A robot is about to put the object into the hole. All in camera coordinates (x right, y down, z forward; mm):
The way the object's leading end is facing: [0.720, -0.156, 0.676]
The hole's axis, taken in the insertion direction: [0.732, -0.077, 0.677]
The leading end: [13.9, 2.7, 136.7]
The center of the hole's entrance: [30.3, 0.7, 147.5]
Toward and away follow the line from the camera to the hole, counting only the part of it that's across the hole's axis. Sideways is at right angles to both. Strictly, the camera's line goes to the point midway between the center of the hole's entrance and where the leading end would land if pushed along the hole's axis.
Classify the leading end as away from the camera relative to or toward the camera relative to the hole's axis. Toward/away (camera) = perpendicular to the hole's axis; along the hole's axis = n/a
away

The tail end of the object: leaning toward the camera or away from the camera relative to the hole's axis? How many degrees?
0°

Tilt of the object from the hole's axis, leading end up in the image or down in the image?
up
